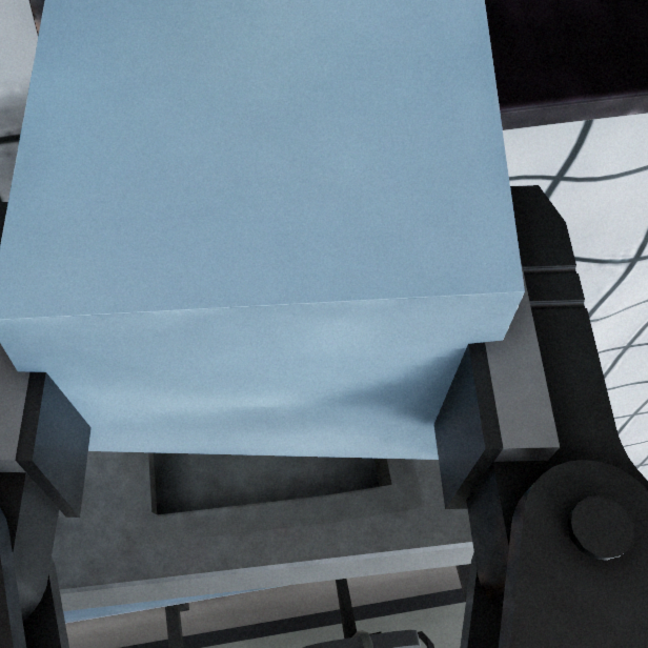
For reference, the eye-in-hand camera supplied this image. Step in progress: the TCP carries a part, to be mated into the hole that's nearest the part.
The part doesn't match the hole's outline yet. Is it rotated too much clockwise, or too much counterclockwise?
It's rotated too much clockwise.

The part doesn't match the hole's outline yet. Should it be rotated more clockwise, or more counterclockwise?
It should be rotated more counterclockwise.

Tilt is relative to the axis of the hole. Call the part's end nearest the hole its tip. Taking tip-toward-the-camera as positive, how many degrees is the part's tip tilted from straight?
-4 degrees

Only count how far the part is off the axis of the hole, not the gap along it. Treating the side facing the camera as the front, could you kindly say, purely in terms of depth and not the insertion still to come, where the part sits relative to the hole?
In front of it

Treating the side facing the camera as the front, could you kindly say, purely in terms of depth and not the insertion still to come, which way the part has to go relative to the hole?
Toward the back

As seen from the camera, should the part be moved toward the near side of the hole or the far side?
far
